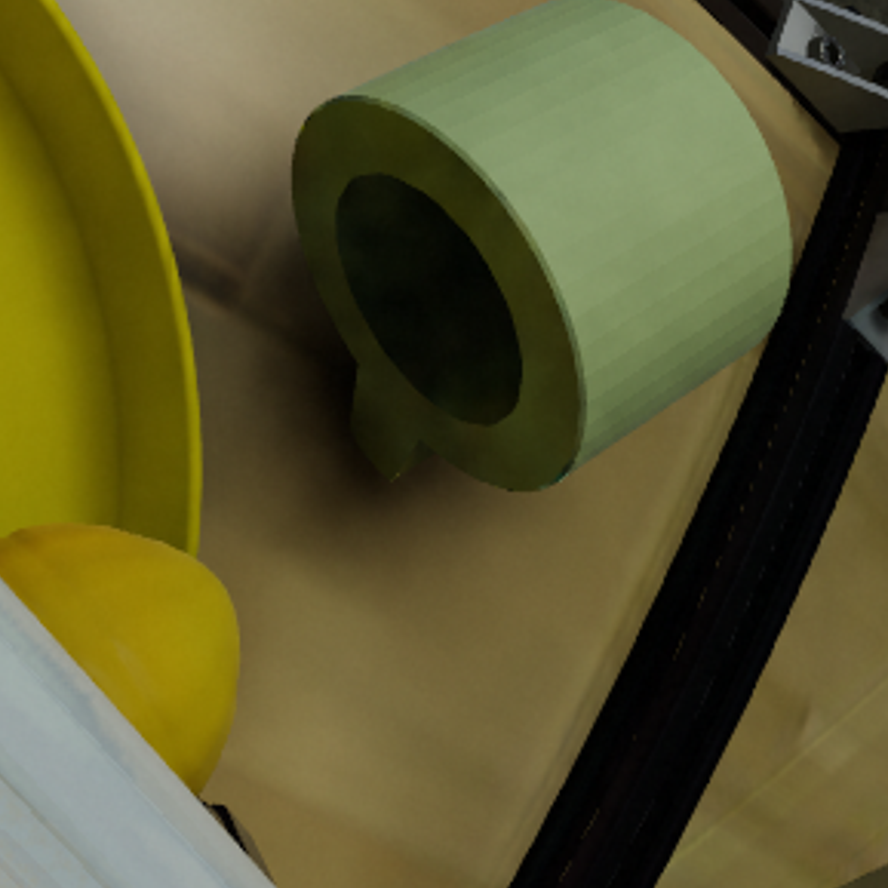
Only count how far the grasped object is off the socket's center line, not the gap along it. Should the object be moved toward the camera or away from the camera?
away from the camera
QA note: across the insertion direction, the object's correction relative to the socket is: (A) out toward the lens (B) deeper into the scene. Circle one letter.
B
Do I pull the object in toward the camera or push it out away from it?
Push it out away from the camera, 17.7 mm.
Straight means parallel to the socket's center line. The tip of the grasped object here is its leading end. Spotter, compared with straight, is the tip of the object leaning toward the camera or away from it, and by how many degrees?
Away from the camera, 2.8°
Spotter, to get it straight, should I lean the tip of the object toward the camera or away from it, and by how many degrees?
Toward the camera, 2.8°
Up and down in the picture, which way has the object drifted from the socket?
Down
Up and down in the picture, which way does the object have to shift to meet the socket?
Up
